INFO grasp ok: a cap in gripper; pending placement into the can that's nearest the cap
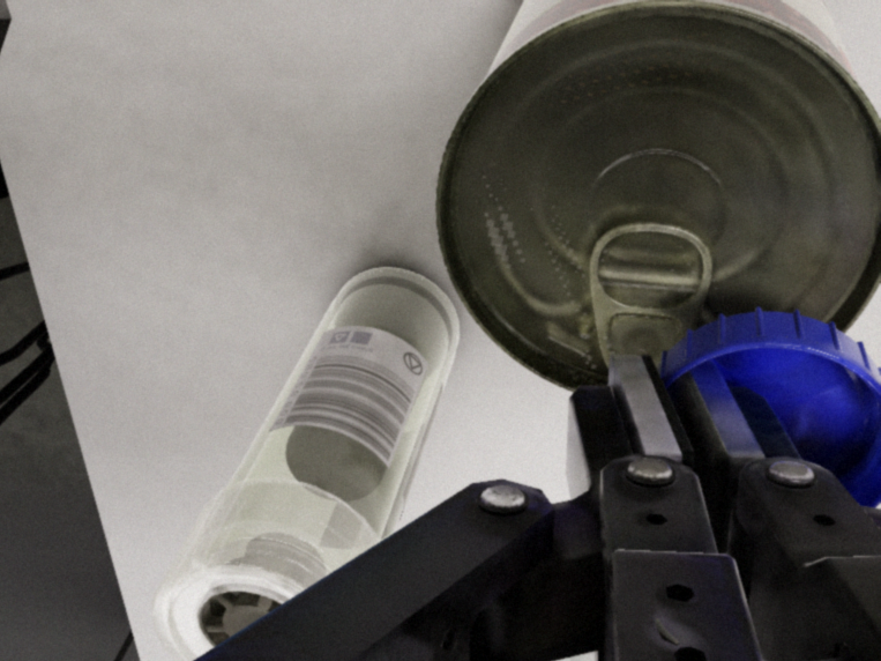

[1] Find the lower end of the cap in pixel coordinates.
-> (762, 408)

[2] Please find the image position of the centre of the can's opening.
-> (655, 229)

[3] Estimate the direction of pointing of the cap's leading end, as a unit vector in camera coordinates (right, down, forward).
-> [0.22, -0.51, 0.83]

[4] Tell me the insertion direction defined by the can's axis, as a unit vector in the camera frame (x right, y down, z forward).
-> [0.21, -0.54, 0.81]

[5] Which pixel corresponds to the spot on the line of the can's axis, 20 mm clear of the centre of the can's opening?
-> (651, 290)

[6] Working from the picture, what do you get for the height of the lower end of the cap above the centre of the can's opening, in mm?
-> 12 mm

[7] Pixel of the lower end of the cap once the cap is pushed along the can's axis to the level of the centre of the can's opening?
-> (758, 365)

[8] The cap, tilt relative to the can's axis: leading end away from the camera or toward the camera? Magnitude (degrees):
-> Away, 2°

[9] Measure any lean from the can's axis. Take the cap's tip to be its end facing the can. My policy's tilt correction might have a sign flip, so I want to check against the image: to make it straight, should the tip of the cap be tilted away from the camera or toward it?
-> The tip should be tilted toward the camera.

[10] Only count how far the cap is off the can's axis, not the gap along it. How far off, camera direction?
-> 28 mm too far from the camera.
